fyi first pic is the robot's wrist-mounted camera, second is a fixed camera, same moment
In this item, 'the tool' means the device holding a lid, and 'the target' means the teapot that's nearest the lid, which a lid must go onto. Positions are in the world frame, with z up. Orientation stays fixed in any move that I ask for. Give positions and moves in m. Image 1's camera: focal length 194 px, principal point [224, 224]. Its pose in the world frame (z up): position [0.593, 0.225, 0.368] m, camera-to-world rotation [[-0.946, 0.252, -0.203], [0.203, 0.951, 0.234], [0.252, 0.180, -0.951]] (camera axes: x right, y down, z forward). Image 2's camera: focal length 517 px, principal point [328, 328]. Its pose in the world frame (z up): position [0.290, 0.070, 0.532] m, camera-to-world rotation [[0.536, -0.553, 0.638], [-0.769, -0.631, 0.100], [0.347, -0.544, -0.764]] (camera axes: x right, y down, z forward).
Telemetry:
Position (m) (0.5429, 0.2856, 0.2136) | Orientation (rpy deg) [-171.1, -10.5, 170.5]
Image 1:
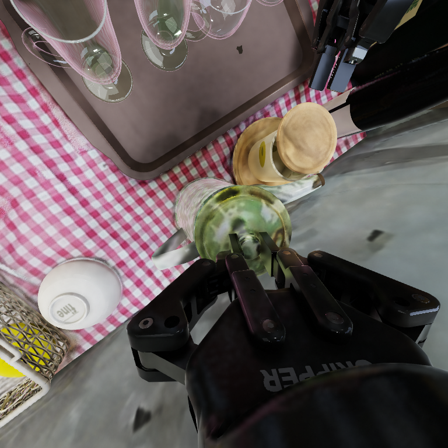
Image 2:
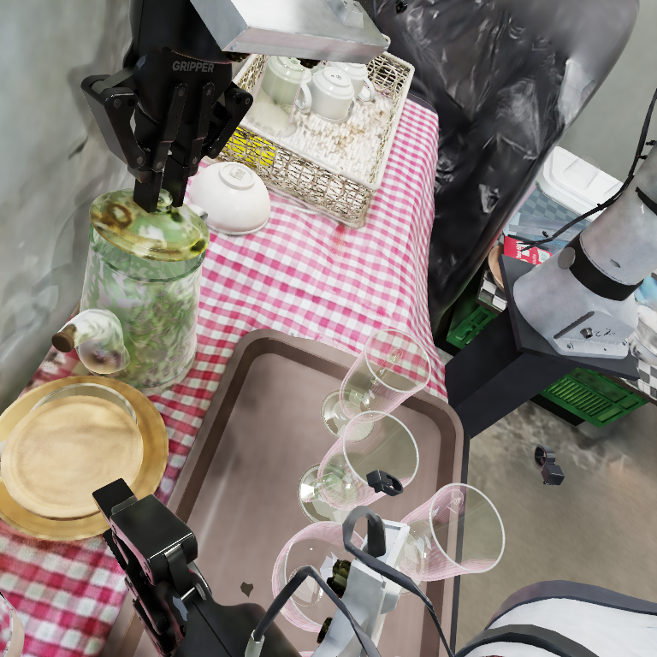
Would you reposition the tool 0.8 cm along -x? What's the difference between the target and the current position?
(-0.0080, 0.0000, 0.0000)
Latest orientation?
[-171.1, -10.5, 170.5]
